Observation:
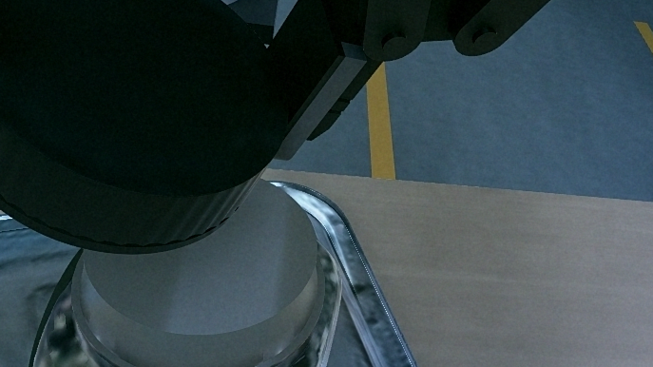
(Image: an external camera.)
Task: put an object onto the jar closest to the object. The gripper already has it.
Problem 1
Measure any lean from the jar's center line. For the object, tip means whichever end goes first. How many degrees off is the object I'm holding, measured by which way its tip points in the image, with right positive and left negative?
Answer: -19°

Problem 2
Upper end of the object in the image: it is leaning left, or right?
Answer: right

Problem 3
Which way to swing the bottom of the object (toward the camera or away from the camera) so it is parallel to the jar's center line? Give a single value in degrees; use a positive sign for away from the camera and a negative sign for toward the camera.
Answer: -12

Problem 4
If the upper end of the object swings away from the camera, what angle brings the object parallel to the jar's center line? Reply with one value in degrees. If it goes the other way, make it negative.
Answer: 12

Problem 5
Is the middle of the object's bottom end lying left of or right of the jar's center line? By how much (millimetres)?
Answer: Left, 19 mm

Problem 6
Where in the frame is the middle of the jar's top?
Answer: x=203, y=241

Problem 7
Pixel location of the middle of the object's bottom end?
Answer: x=111, y=123

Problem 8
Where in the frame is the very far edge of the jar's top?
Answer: x=197, y=166

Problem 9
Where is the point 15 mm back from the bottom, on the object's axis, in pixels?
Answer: x=133, y=75

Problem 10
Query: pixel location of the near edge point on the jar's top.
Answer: x=211, y=335

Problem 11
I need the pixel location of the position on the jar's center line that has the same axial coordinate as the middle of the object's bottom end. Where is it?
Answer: x=206, y=127

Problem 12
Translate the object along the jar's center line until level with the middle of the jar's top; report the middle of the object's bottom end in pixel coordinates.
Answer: x=119, y=239

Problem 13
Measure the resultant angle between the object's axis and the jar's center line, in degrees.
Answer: 22°
